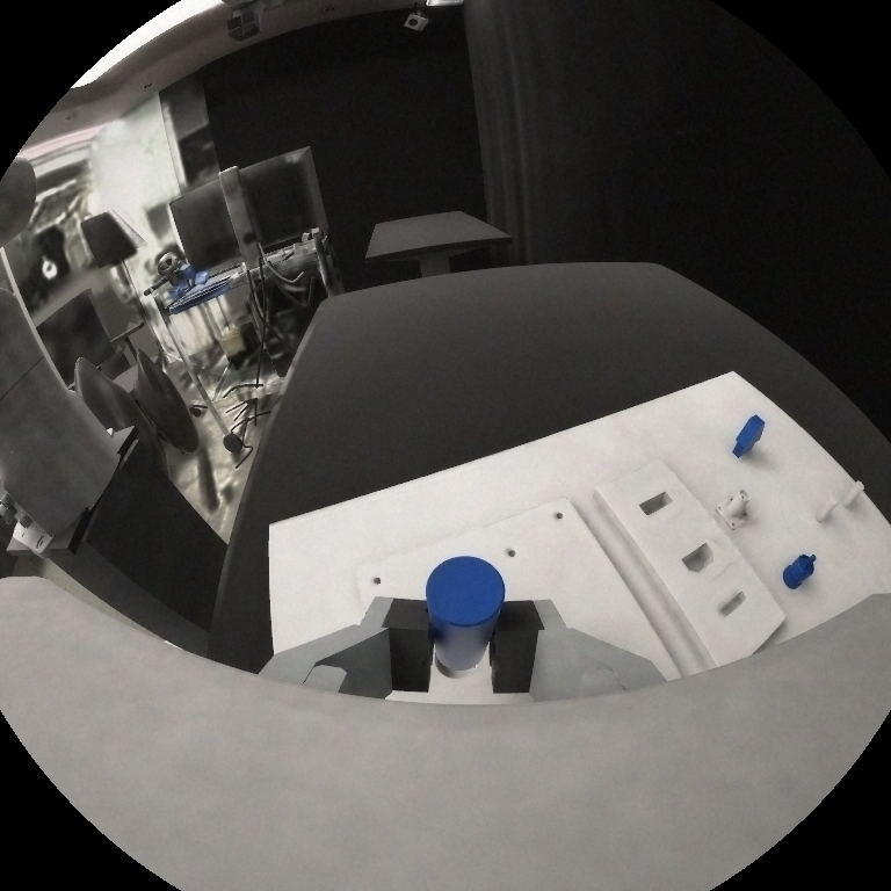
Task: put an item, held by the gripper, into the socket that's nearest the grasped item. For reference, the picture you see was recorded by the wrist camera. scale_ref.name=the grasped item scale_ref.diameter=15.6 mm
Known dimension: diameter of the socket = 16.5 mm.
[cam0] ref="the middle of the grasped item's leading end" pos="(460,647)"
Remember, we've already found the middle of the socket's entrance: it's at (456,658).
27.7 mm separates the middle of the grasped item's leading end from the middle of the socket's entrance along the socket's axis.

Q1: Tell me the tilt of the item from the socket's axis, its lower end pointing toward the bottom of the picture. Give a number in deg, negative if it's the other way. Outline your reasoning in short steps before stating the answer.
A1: Lower end at (460,647)
30 mm back along its center line: (462,619)
If it were straight, that would be at (449,618)
The difference has a component of 0.7 px toward the bottom of the picture
At about 3.8 px/mm, that's 0.7 / 3.8 = 0.2 mm
Its tail end leans asin(0.2 / 30) = 0° that way
Answer: 0

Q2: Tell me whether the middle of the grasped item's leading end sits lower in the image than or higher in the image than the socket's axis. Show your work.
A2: Lower end at (460,647), socket at (456,658)
Gap along the axis ≈ 27.7 mm
Pushed straight in, it lands at (466,664)
Its miss has a component of 6.1 px toward the bottom of the picture
Scale that way ≈ 2.41 px/mm
Offset = 6.1 / 2.41 = 2.5 mm
Answer: lower

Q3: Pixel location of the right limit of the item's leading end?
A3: (485,646)

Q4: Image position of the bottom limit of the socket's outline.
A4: (456,678)

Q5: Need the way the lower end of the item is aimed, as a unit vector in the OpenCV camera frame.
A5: [0.01, 0.72, 0.69]
